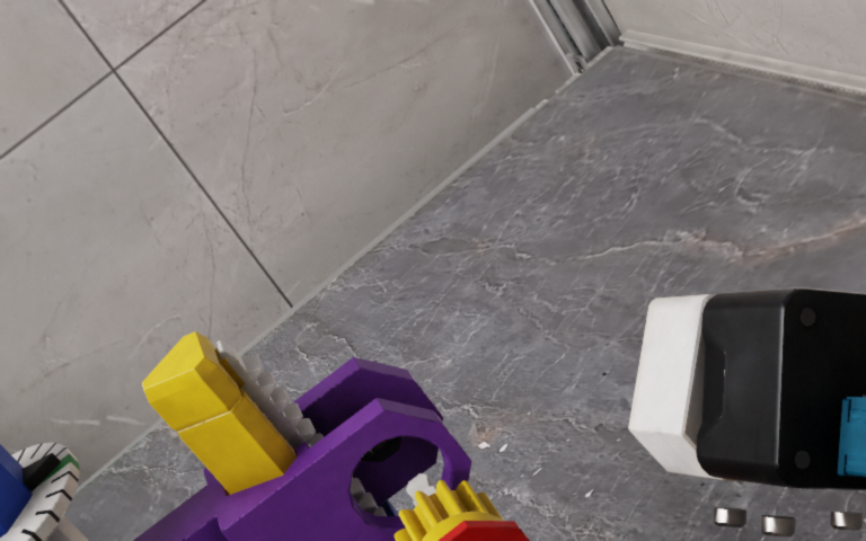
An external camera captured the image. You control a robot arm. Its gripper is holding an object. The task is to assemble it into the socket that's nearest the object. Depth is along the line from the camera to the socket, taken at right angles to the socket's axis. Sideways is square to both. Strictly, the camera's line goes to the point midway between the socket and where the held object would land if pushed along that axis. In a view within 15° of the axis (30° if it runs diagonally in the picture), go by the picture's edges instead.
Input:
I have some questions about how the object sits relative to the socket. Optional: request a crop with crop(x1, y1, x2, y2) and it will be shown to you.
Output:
crop(320, 361, 500, 541)
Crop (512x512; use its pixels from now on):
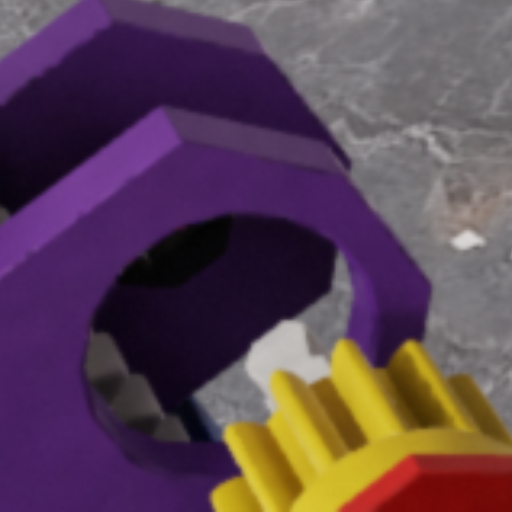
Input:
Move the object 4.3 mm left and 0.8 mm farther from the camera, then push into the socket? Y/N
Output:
Yes. It's already straight, so go ahead.
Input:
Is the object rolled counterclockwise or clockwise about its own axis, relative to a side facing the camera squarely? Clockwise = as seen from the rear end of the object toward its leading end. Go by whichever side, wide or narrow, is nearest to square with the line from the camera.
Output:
Counterclockwise
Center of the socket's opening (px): (160, 220)
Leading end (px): (280, 346)
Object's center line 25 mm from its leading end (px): (361, 479)
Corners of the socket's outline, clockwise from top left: (110, 217), (171, 173), (210, 224), (150, 267)
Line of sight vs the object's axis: 34°
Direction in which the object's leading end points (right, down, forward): [-0.30, -0.36, 0.88]
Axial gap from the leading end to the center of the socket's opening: 32.6 mm
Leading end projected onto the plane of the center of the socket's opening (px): (194, 194)
